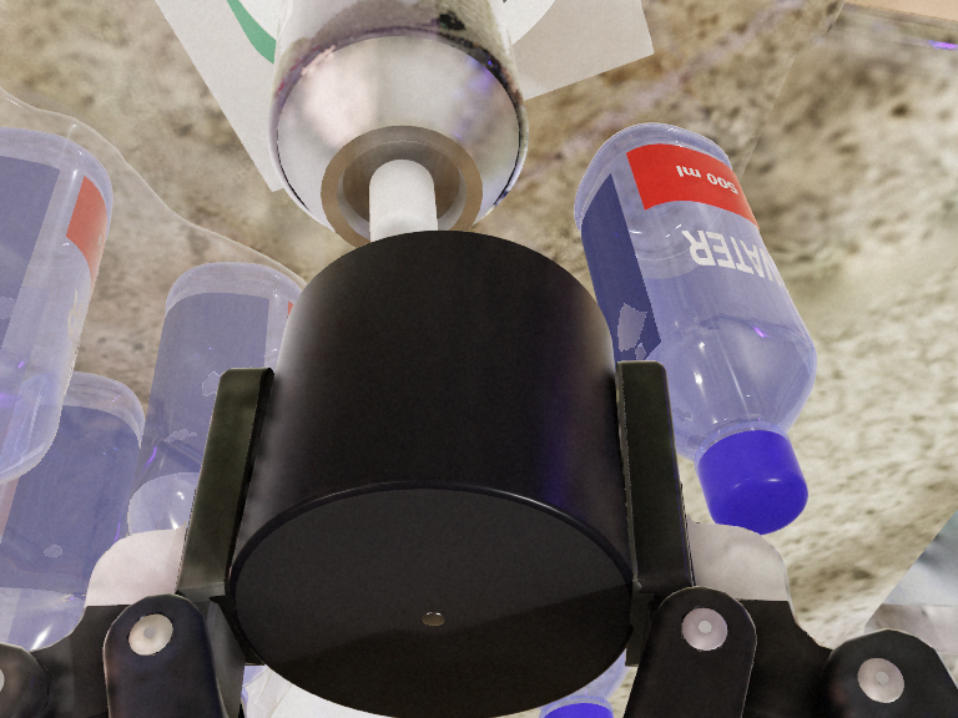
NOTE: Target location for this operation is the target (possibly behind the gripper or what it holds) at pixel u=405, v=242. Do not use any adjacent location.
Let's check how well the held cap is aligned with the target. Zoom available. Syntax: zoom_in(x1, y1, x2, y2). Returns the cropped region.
zoom_in(160, 168, 710, 718)
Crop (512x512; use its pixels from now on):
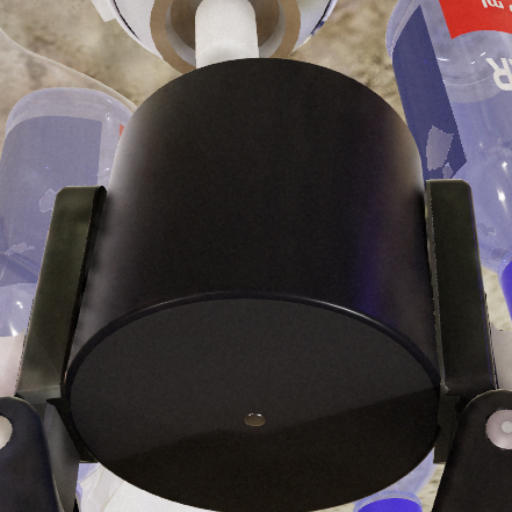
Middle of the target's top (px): [228, 68]
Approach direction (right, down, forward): [-0.08, -0.69, 0.72]
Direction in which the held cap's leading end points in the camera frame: [0.02, -0.67, 0.74]
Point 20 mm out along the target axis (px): [232, 138]
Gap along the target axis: 30.9 mm
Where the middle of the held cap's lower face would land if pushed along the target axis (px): [257, 68]

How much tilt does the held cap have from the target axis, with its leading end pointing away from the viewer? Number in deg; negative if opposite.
2

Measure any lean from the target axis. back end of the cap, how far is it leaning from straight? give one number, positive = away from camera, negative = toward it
-2°

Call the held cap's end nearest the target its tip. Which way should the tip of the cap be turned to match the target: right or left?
Left

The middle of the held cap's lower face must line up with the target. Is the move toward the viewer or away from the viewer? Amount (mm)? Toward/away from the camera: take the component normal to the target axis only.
0.5 mm toward
